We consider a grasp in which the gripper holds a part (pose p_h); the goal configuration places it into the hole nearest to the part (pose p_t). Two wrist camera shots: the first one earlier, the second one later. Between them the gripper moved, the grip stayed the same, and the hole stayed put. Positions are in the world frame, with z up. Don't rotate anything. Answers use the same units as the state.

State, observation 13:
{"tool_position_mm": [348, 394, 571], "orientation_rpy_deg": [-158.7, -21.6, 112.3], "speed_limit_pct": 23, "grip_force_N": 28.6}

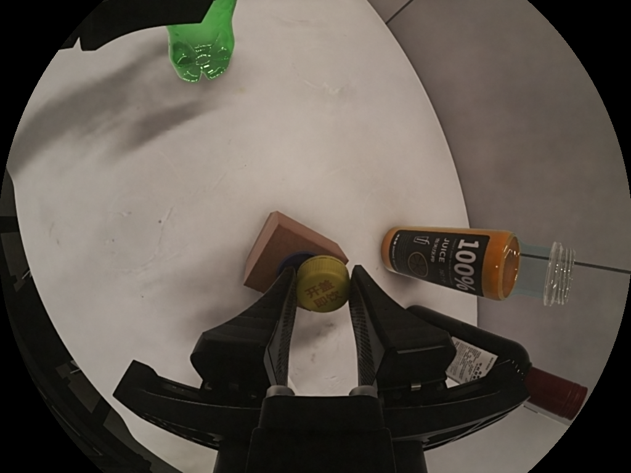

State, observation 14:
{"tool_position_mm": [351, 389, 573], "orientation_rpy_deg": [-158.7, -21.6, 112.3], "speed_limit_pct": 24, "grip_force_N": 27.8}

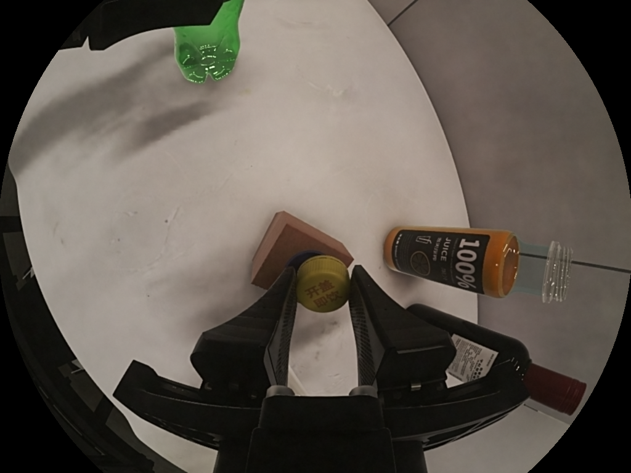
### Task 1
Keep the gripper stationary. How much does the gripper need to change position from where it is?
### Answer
[0, 0, 0]
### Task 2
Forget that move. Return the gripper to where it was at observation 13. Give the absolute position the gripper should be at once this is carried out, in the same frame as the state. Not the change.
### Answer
[348, 394, 571]
